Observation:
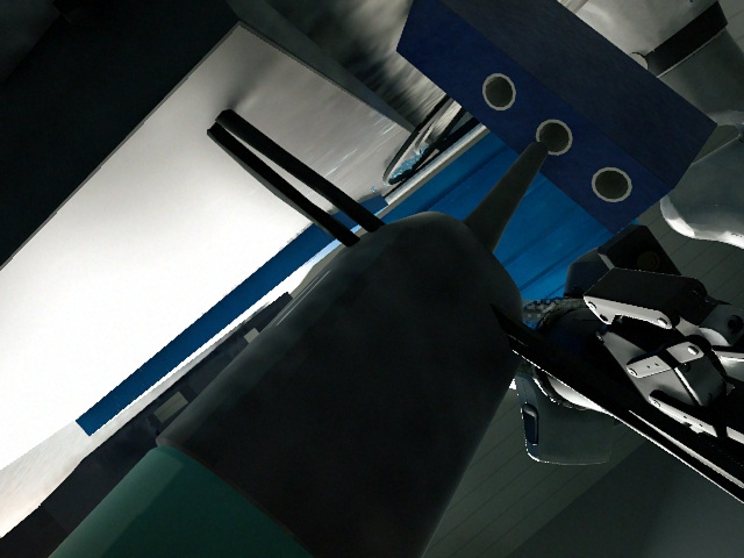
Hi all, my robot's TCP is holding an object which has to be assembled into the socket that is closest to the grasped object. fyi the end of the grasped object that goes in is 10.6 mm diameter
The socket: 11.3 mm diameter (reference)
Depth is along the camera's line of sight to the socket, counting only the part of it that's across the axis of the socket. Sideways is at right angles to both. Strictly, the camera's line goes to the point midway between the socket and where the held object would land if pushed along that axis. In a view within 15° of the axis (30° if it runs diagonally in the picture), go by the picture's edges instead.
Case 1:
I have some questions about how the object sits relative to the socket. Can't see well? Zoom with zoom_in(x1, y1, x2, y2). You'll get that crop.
zoom_in(490, 100, 620, 230)
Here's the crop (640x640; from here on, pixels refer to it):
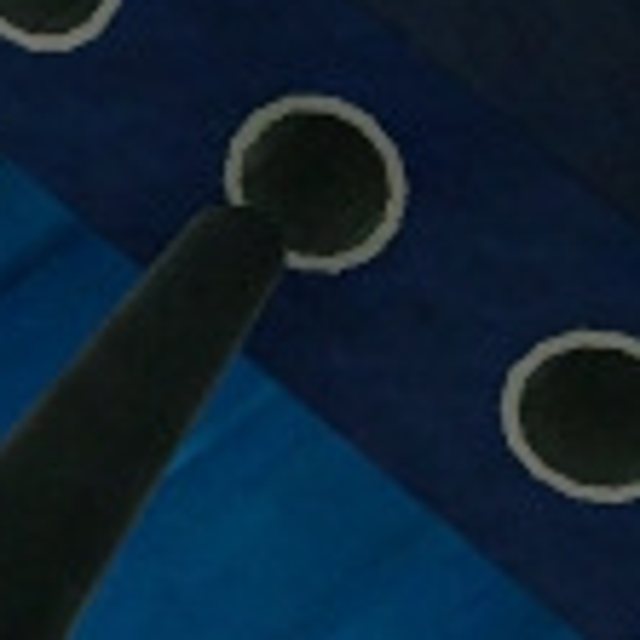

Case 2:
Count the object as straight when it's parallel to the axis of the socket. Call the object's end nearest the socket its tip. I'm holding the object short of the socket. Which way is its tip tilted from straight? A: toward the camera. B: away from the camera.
B

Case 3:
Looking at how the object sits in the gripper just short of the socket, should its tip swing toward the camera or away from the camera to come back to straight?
Its tip should swing 3° toward the camera.

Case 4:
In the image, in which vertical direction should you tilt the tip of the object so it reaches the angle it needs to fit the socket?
Down

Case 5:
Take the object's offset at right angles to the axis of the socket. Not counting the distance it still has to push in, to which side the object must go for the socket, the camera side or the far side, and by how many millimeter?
To the camera side, 2.8 mm.

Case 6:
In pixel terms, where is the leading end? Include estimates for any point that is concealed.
(233, 251)

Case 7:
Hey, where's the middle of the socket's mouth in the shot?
(313, 185)

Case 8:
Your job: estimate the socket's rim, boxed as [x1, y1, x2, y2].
[240, 110, 389, 257]

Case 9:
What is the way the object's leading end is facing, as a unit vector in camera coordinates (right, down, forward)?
[0.54, -0.64, 0.55]

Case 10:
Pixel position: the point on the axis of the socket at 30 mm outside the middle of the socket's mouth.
(108, 373)

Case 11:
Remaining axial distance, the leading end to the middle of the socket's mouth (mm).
8.0 mm

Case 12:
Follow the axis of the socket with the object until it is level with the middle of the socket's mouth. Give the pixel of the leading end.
(284, 205)
